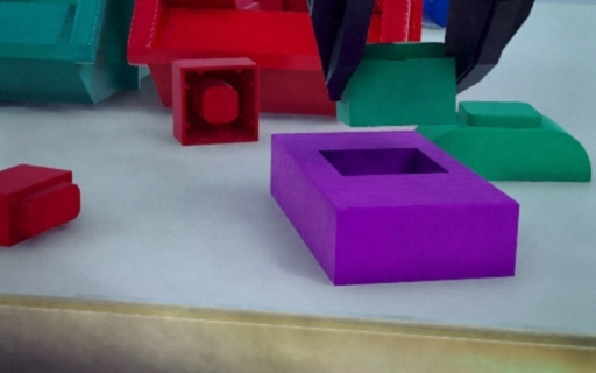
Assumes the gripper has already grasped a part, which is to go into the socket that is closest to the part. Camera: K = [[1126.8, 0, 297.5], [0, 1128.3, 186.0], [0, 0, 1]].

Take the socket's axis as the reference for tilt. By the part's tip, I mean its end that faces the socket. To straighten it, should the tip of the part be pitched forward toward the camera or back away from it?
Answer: The tip should be pitched back away from the camera.
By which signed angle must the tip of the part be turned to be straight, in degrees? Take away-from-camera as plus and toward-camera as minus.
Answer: +7°
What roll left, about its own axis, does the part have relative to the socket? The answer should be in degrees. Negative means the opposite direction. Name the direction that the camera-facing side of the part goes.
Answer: 6
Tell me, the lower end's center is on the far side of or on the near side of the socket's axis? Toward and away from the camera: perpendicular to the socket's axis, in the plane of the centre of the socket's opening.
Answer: Far side
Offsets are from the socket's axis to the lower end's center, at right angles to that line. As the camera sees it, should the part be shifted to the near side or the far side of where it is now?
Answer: the near side
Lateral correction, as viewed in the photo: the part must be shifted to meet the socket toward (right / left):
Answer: Left
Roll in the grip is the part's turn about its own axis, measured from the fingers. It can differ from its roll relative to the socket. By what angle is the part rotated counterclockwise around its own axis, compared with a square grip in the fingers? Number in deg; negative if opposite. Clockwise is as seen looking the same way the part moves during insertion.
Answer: -6
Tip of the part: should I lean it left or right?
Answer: Left.
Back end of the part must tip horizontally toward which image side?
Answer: Right
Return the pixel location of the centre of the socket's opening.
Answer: (381, 161)
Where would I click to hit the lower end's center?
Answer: (394, 121)
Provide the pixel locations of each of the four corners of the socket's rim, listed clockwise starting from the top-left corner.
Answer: (317, 150), (416, 147), (450, 172), (342, 176)
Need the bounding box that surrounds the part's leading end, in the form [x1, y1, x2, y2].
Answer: [336, 116, 456, 127]
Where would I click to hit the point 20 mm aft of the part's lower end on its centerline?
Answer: (393, 54)
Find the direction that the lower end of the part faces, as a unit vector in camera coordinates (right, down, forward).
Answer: [0.03, 0.99, 0.14]
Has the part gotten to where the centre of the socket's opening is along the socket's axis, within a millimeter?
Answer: No
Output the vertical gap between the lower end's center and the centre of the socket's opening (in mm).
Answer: 10.9 mm
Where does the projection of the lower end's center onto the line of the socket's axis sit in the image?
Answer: (382, 125)
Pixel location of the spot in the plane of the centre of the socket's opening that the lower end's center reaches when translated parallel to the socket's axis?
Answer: (392, 156)
